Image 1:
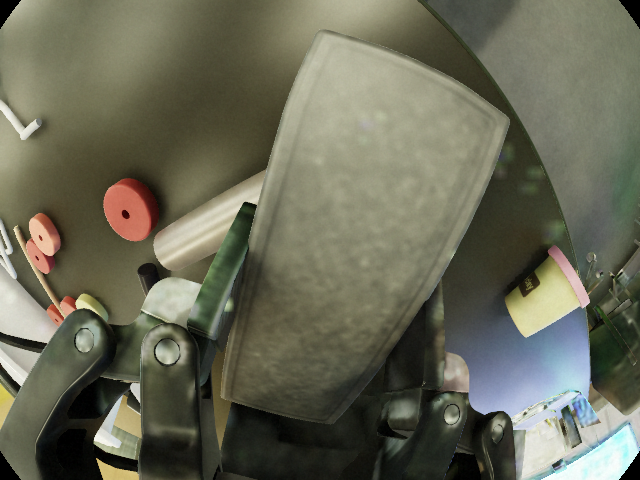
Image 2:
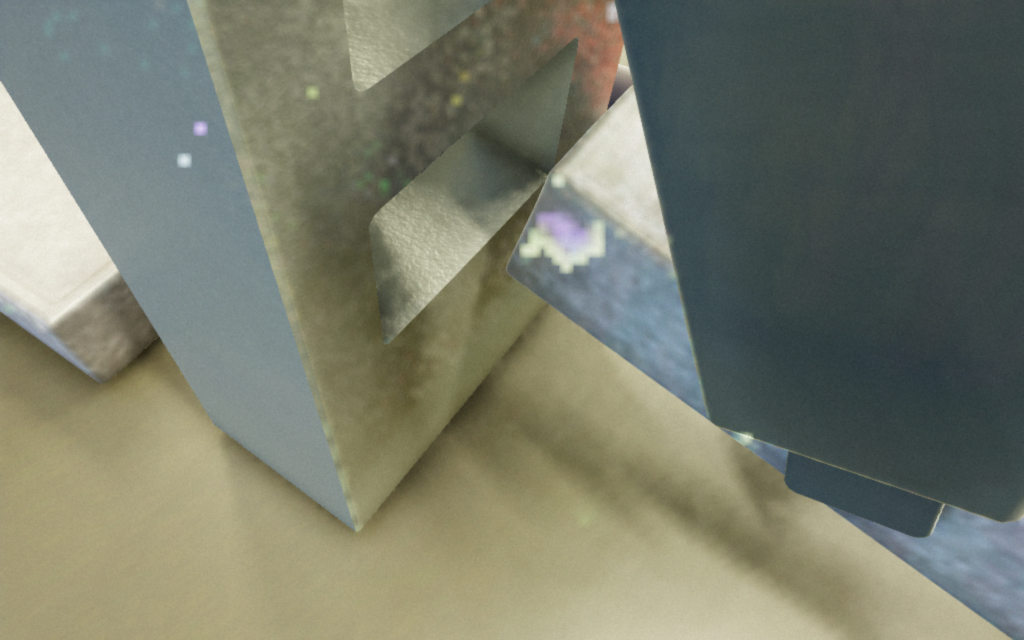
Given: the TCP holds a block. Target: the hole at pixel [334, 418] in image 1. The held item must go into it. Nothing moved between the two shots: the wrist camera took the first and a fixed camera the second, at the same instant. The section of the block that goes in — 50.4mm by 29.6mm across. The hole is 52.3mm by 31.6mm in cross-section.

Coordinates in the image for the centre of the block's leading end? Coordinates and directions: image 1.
(280, 389)
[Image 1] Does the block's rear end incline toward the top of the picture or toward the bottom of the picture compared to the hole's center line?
up
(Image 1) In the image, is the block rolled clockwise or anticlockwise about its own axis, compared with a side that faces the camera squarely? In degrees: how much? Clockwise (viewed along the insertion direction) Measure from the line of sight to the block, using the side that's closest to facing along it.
anticlockwise, 12°
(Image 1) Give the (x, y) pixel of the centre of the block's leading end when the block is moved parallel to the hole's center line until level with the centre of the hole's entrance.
(278, 393)
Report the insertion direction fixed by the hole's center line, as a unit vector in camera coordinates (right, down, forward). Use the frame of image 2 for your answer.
[-0.83, -0.51, 0.25]
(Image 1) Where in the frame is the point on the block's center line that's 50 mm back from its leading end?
(315, 310)
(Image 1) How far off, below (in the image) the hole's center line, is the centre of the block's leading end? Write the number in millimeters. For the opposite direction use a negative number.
-9.7
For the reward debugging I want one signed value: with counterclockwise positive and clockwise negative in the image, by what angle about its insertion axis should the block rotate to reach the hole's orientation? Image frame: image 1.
2°
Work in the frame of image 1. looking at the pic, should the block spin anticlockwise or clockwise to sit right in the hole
anticlockwise
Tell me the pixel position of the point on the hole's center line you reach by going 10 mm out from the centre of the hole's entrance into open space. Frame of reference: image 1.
(343, 412)
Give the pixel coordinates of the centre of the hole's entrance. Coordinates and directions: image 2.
(481, 191)
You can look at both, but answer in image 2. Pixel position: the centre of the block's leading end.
(588, 152)
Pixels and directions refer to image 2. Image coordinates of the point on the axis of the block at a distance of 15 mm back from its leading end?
(652, 196)
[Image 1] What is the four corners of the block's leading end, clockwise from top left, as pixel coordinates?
(235, 351), (331, 376), (332, 426), (218, 399)
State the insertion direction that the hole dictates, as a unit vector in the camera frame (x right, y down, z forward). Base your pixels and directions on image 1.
[-0.33, 0.79, 0.51]
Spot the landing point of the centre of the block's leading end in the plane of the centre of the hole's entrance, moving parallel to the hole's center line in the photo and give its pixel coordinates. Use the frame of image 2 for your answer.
(564, 139)
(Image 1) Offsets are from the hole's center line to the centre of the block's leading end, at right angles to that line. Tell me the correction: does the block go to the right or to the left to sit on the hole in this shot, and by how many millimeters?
To the right, 28.1 millimeters
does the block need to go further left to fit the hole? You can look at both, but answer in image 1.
no
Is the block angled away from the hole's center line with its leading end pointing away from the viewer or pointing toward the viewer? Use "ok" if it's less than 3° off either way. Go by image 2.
toward
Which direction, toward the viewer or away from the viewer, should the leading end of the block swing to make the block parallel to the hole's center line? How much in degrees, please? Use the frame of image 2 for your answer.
away, 7°
